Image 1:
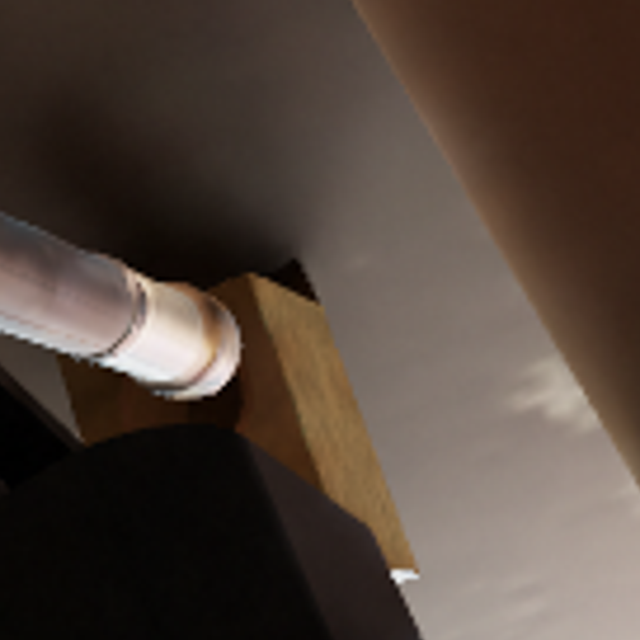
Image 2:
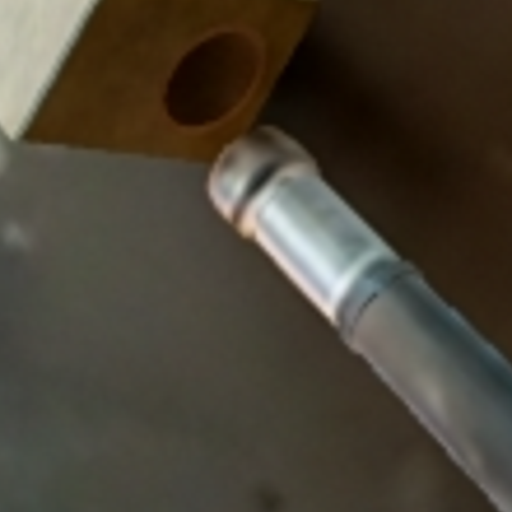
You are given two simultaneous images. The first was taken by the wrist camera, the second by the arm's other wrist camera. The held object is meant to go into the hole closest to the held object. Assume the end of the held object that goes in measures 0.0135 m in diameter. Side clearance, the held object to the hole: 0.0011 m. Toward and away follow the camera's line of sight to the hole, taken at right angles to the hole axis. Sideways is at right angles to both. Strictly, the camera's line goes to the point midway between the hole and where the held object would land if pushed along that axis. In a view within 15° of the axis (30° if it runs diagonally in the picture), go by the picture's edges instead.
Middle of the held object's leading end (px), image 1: [194, 347]
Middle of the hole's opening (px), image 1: [185, 400]
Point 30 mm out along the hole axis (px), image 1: [86, 370]
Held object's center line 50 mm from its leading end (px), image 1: [12, 277]
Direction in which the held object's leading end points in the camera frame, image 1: [0.50, 0.26, 0.83]
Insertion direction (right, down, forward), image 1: [0.50, 0.25, 0.83]
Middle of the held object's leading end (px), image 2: [243, 161]
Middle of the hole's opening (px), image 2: [213, 79]
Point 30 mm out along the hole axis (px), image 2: [341, 206]
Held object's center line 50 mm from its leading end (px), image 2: [493, 422]
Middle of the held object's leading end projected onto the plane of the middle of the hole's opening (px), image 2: [205, 122]
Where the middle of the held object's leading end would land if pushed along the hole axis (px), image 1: [224, 358]
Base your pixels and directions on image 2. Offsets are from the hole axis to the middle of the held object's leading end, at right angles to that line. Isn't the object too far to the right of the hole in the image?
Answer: No
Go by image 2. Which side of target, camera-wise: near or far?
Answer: Far.
